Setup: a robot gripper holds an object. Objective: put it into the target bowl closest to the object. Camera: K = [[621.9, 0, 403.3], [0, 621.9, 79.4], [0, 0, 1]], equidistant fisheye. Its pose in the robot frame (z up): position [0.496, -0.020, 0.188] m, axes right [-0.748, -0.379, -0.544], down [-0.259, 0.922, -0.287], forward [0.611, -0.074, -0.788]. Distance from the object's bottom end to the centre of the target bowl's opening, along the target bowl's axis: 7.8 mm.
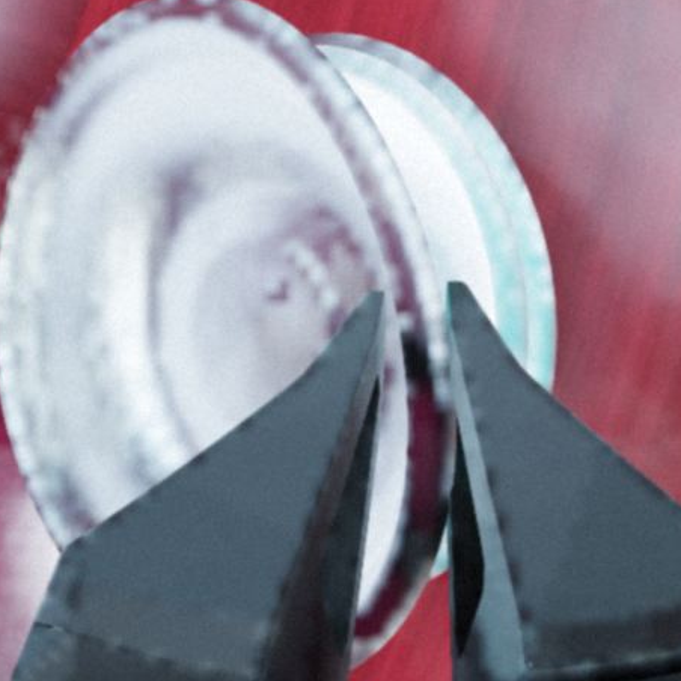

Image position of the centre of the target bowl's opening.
[252, 317]
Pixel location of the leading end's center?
[256, 338]
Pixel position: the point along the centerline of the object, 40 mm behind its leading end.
[142, 349]
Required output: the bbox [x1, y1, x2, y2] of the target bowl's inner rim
[117, 67, 493, 567]
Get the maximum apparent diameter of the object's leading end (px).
345 px
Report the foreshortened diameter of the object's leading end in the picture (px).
250 px
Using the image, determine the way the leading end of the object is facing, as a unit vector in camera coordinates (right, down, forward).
[0.53, 0.22, 0.82]
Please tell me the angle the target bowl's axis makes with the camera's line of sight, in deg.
46.6°
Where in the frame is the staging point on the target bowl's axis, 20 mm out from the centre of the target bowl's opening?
[202, 316]
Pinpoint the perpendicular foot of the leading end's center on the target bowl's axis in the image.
[233, 317]
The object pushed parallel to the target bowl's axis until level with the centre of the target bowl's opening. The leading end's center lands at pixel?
[274, 337]
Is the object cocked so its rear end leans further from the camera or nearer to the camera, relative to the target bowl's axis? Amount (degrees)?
Nearer, 0.6°
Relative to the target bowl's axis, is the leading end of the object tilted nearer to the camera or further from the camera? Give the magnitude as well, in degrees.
Further, 0.6°
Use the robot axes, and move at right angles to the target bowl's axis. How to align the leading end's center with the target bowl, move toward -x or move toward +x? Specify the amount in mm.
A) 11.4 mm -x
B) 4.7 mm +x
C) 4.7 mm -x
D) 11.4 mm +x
D
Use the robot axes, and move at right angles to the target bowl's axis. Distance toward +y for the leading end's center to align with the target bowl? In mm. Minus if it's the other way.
-0.3
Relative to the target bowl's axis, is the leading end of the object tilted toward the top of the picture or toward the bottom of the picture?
Up
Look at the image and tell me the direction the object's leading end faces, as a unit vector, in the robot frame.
[0.05, -0.06, -1.00]
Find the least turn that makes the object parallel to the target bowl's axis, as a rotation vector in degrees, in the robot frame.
[3, 3, 0]
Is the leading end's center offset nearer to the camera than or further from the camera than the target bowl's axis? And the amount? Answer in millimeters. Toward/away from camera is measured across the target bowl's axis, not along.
Nearer, 9.6 mm
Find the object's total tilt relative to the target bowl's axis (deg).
4.4°
